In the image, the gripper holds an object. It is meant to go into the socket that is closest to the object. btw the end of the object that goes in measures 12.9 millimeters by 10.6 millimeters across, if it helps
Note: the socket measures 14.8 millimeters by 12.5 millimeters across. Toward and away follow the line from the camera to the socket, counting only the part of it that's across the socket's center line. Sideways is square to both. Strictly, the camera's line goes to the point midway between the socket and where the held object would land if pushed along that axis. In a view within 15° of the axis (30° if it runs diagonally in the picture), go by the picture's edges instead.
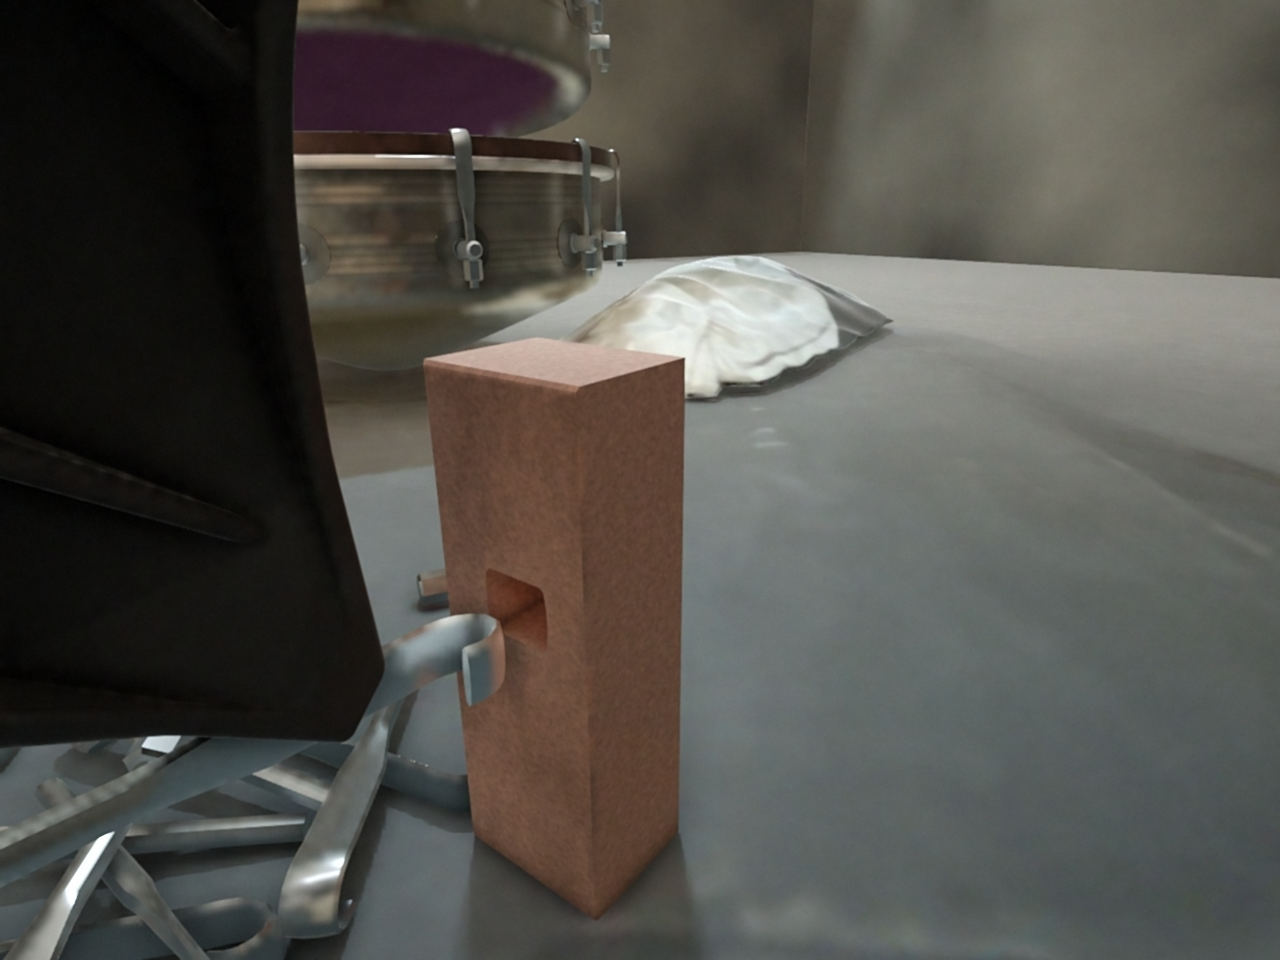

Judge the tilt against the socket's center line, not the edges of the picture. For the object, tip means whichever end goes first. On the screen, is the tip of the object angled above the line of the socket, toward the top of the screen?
No

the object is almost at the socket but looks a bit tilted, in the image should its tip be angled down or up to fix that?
its tip should be angled up.

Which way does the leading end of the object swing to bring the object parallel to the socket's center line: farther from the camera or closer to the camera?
Farther

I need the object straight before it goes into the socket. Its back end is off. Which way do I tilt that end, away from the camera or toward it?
Toward the camera.

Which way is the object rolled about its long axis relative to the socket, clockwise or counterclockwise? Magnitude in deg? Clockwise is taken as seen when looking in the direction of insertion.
Counterclockwise, 1.2 degrees

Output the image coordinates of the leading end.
(497, 642)

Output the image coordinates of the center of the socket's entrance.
(516, 609)

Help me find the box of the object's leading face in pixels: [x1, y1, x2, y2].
[483, 611, 512, 673]

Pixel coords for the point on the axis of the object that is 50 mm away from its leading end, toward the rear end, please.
(168, 805)

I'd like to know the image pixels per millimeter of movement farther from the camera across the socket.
3.4

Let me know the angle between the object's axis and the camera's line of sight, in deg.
58.8 degrees

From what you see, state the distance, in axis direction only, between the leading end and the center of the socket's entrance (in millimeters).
6 mm

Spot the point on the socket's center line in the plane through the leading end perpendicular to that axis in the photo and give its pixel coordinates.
(492, 623)

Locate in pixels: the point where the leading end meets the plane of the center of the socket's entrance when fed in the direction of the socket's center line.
(521, 628)
